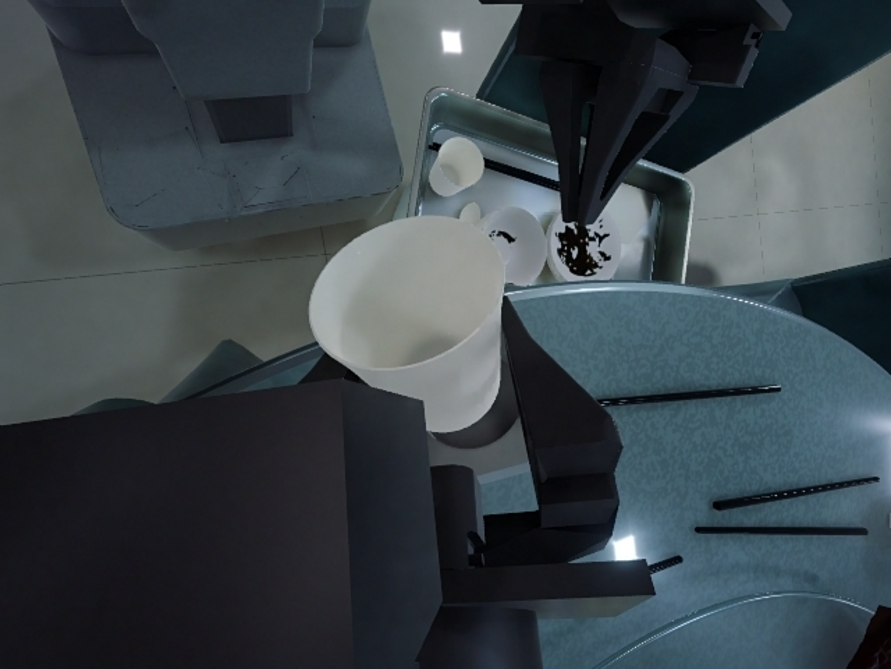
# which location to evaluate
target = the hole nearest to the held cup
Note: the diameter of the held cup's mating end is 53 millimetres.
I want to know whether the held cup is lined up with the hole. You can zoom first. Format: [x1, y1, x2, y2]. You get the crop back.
[310, 250, 610, 550]
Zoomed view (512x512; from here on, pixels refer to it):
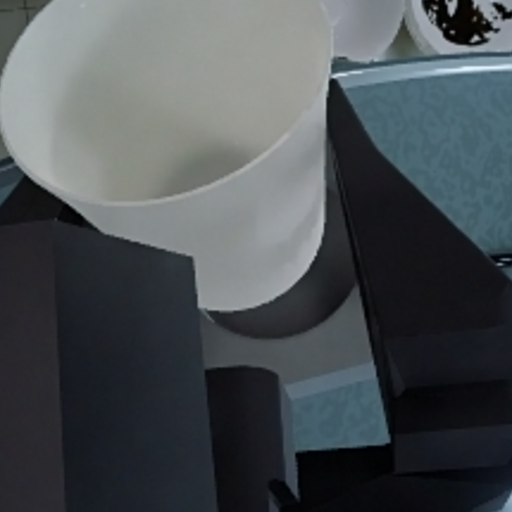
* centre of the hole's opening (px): [268, 243]
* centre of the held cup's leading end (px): [234, 228]
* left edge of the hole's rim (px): [178, 249]
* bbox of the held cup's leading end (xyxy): [148, 155, 322, 312]
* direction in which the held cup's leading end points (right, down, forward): [0.21, 0.57, 0.80]
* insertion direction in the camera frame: [0.21, 0.41, 0.89]
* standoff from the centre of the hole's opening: 28 mm
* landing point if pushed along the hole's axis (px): [252, 255]

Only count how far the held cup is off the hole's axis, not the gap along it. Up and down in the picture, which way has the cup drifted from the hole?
Down

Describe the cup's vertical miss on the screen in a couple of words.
Too far down

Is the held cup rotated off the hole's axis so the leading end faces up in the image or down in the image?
down

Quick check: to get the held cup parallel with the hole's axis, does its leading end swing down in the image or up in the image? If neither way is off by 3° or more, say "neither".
up

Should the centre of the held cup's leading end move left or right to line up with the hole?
right
